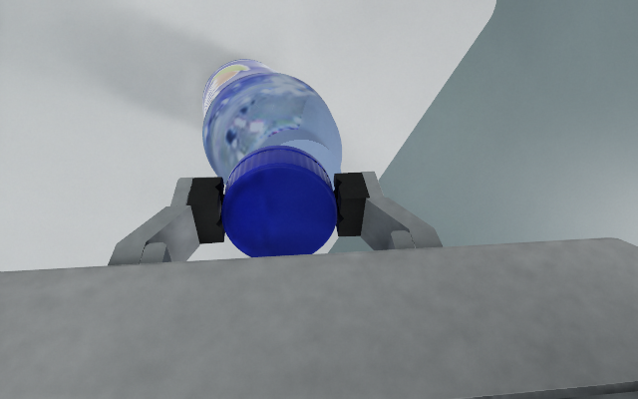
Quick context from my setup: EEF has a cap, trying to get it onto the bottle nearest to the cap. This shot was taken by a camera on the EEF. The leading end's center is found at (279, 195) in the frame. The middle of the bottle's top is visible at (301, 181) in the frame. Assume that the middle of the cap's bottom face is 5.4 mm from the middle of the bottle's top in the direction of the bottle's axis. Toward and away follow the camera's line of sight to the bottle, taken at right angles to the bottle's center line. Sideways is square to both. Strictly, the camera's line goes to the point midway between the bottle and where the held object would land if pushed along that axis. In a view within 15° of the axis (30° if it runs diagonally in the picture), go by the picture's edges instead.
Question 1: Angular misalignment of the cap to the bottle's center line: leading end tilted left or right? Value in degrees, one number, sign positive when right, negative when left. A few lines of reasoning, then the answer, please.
Leading end at (279, 195)
10 mm back along its center line: (280, 207)
If it were straight, that would be at (284, 205)
The difference has a component of 4.7 px left
At about 2.79 px/mm, that's 4.7 / 2.79 = 1.7 mm
Its tail end leans asin(1.7 / 10) = 10° that way, so its leading end points right
Answer: +10
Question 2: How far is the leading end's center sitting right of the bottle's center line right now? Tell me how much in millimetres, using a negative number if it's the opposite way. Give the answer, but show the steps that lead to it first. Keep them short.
Leading end at (279, 195), bottle at (301, 181)
Gap along the axis ≈ 5.4 mm
Pushed straight on, it lands at (277, 190)
Its miss has a component of 25.0 px left
Scale that way ≈ 2.53 px/mm
Offset = 25.0 / 2.53 = 9.9 mm
Answer: -9.9
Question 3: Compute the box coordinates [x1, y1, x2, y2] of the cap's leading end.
[225, 145, 331, 239]
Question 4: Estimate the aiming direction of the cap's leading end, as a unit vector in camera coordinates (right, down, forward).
[-0.12, -0.45, 0.89]
